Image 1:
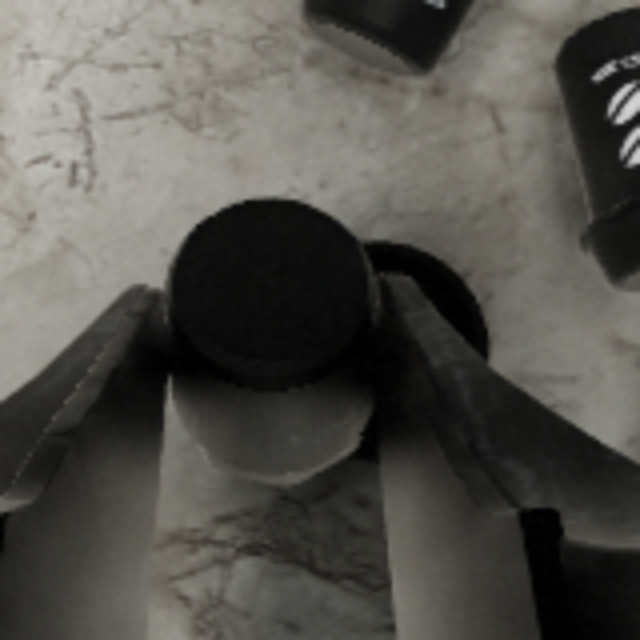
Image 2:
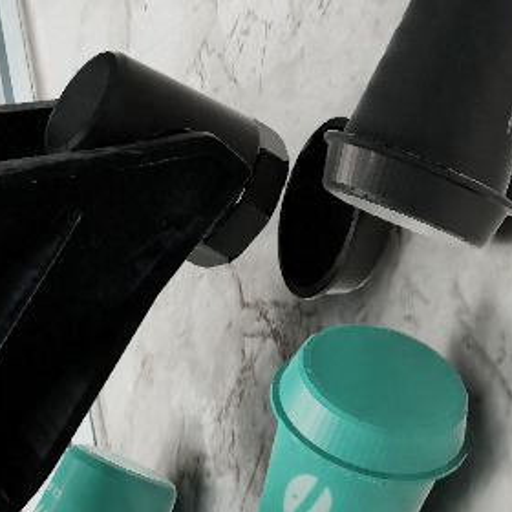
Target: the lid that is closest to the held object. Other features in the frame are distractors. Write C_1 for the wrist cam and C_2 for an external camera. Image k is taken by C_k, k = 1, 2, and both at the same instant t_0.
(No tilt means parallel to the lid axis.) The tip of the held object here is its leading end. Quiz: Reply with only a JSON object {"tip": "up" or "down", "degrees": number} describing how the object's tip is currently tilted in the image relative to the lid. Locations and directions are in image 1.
{"tip": "down", "degrees": 16}
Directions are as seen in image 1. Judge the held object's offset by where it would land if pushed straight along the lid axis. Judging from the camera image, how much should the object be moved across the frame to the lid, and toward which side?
17.2 mm toward the right
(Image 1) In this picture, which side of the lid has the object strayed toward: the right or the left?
It has strayed toward the left.
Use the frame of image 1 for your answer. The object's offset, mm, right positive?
-17.2 mm
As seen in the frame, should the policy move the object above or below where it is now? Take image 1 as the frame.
Above
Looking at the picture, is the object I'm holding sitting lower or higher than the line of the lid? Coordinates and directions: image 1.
lower
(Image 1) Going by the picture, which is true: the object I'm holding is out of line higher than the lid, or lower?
lower
